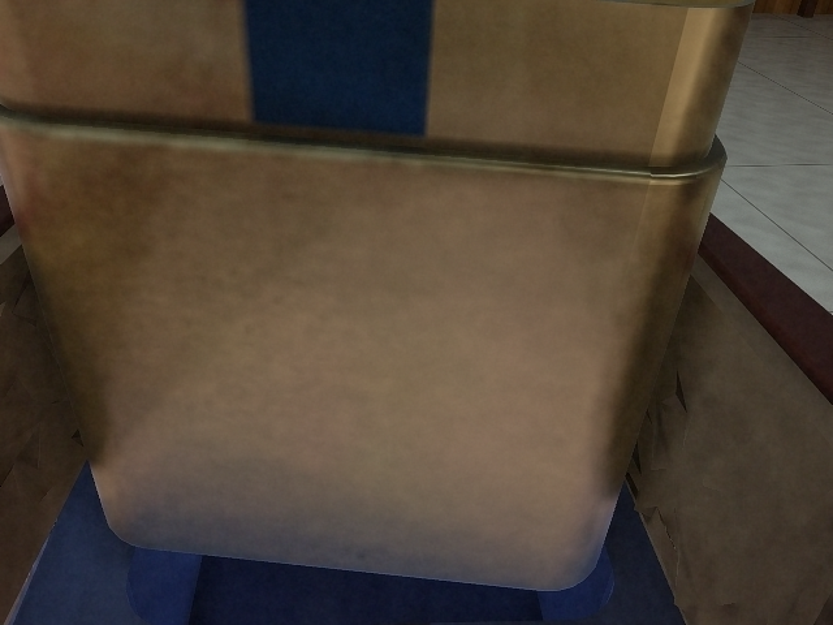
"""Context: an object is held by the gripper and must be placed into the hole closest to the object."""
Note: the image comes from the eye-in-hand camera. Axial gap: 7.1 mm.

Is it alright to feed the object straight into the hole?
Not yet. Roll the object 8.5 deg anticlockwise, as seen from its rear end. Then push it straight in.
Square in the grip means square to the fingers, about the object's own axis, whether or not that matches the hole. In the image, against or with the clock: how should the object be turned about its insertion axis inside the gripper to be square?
against the clock
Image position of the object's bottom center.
(375, 396)
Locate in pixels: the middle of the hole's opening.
(373, 440)
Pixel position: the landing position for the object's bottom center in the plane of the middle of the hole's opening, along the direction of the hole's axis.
(374, 440)
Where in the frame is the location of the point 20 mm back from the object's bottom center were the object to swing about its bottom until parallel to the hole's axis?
(381, 245)
